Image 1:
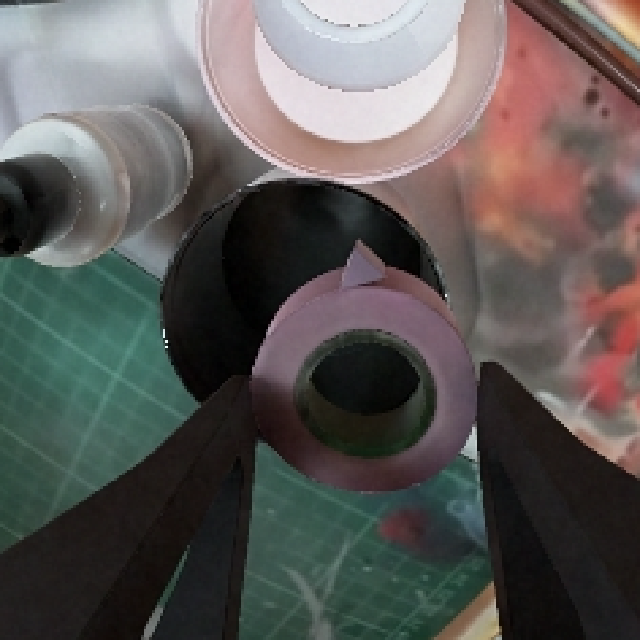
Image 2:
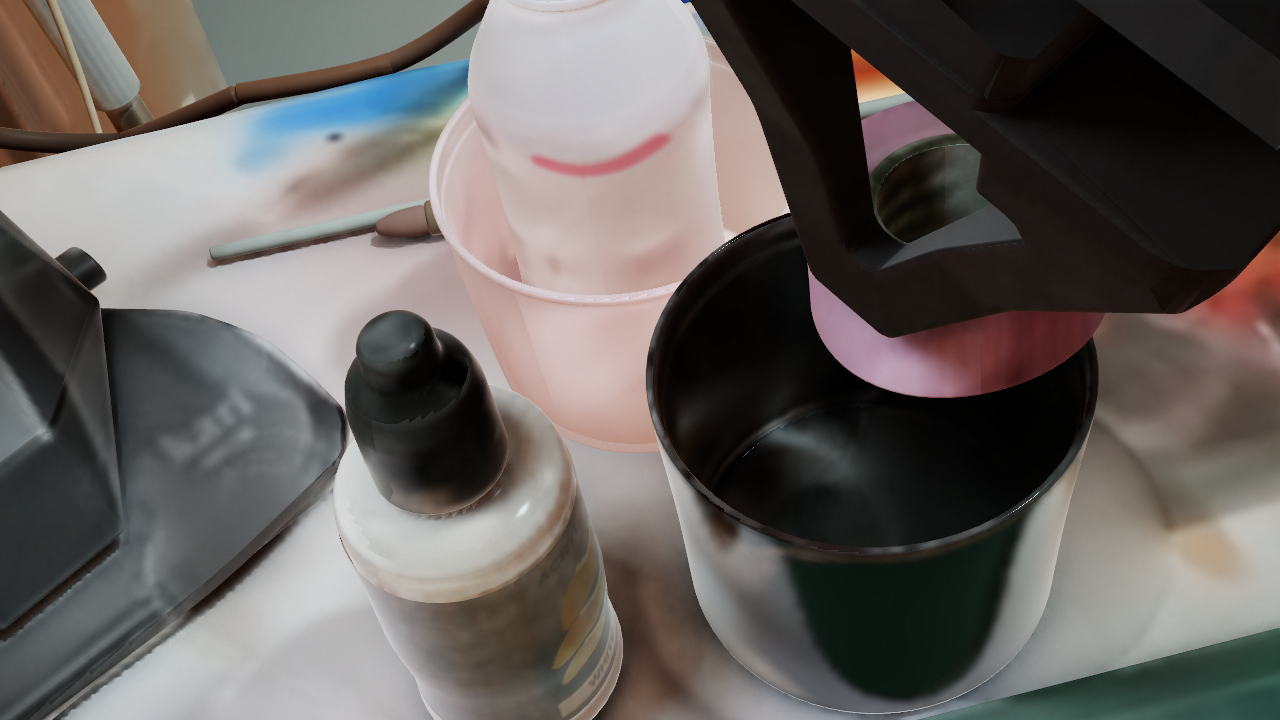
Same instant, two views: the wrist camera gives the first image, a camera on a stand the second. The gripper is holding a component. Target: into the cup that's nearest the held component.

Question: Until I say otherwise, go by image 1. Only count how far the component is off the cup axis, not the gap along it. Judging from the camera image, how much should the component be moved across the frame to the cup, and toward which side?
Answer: 14 mm toward the left
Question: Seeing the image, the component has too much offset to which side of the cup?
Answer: The right
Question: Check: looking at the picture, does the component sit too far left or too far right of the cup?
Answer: Too far right
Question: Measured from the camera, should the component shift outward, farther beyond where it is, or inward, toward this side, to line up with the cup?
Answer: Inward
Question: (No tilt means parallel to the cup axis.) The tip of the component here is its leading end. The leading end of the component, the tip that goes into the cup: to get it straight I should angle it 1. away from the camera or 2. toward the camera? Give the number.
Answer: 2
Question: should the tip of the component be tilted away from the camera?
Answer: no
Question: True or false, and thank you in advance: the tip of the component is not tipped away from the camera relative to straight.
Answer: False
